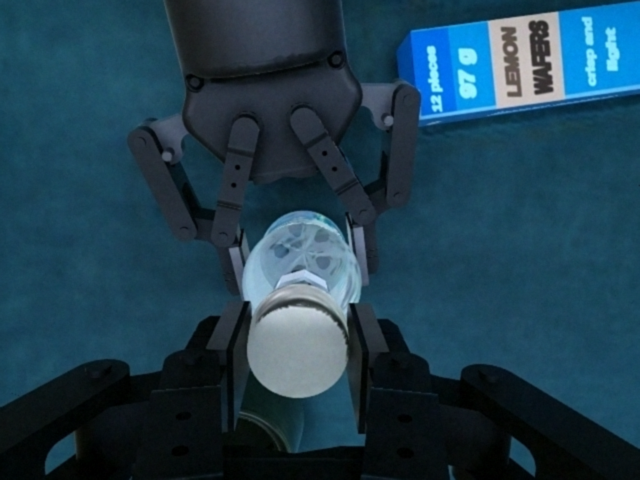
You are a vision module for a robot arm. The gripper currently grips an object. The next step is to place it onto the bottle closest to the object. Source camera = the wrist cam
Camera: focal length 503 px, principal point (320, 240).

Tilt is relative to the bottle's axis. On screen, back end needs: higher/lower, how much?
Higher, 5.7°

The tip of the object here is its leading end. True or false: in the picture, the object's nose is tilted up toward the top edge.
True

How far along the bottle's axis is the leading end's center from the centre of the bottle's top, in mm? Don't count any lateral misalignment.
Unclear from nearly end-on: about 18 to 39 mm. A look from the side would help.
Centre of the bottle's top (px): (300, 308)
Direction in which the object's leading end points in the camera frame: [-0.03, -0.22, 0.98]
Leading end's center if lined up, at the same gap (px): (299, 335)

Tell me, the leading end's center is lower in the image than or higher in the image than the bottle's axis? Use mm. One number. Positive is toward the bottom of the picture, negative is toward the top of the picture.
-2.6
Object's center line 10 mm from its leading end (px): (298, 339)
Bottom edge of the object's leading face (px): (299, 369)
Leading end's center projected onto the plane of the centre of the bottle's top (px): (300, 302)
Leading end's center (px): (298, 327)
